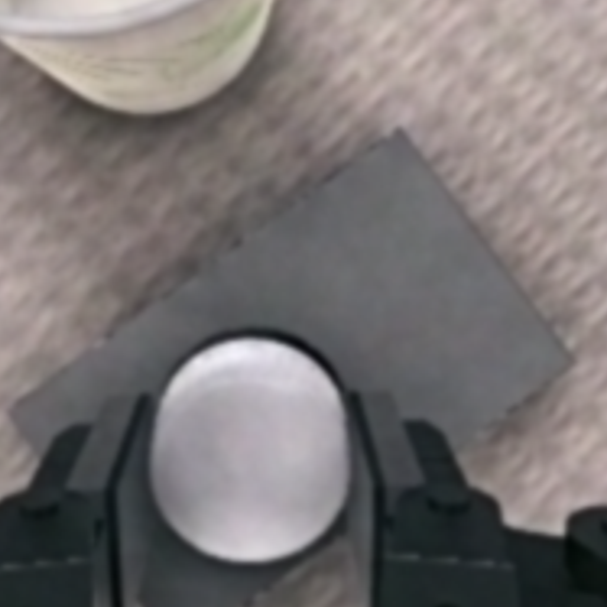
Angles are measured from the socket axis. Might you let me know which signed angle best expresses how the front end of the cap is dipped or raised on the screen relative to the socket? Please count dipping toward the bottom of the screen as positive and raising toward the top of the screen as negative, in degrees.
-17°
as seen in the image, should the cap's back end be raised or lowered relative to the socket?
it should be raised.
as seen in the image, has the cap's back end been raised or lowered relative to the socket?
it's been lowered.
